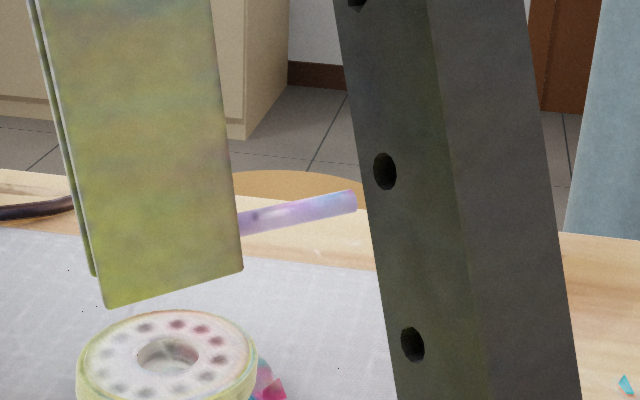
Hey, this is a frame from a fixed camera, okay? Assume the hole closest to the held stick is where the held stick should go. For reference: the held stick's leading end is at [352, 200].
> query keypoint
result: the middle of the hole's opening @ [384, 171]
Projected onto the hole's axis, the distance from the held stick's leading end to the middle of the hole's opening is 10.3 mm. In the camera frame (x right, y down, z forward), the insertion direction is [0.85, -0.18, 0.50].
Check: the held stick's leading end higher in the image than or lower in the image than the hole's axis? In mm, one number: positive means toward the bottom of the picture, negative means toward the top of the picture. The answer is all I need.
5.0
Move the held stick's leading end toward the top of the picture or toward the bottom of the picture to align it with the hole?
up
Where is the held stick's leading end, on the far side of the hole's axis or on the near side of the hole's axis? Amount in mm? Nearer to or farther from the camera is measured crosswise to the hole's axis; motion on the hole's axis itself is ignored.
near side, 0.1 mm
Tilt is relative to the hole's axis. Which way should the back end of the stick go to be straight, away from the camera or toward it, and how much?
Toward the camera, 10 degrees.
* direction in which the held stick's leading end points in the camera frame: [0.92, -0.20, 0.34]
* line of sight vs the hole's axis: 56 degrees
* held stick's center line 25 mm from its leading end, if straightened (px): [256, 221]
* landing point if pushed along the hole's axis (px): [389, 192]
